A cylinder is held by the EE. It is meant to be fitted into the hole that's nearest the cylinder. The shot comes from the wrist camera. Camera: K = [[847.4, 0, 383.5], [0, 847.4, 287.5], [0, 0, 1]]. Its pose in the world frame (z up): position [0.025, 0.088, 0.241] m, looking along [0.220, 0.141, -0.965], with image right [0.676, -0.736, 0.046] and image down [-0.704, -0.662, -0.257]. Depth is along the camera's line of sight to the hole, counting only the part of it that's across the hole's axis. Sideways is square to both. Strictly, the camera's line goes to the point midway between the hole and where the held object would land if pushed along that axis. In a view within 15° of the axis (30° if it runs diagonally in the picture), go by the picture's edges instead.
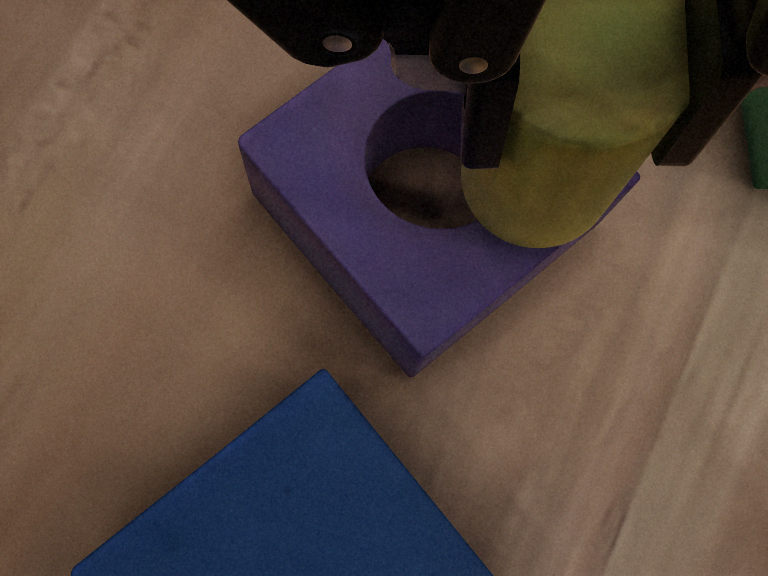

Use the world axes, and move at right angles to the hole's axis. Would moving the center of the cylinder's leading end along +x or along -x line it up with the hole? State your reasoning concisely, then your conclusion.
Move right ≈ -24.7 mm, along [0.34, -0.94, 0.00]
Move to the far side ≈ -3.3 mm, along [0.94, 0.34, 0.00]
x: -24.7 × 0.34 + -3.3 × 0.94 = -11.5 mm
Answer: -x

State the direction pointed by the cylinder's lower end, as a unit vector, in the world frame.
[0.13, -0.01, -0.99]

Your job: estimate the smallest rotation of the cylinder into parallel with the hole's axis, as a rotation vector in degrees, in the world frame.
[0, 7, 0]

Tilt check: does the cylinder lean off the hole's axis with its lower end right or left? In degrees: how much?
3° right

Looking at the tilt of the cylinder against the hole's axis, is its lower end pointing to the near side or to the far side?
far side

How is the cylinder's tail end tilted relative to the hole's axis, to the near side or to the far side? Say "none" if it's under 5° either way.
near side

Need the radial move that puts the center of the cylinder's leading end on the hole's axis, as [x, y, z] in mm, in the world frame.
[-11.5, 22.1, 0.0]

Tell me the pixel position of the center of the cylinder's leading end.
(536, 175)

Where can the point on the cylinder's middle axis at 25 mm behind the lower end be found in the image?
(551, 141)

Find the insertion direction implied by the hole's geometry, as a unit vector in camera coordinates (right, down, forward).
[-0.05, 0.26, 0.97]

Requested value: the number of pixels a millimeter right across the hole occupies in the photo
3.8

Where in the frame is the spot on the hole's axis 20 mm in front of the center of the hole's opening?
(448, 123)

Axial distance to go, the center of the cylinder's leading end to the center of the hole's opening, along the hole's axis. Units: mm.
5.0 mm

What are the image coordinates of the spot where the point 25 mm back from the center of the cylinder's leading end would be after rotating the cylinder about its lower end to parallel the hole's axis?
(561, 132)

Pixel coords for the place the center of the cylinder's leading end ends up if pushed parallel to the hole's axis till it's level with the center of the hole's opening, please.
(532, 182)

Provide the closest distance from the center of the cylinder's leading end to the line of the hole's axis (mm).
24.9
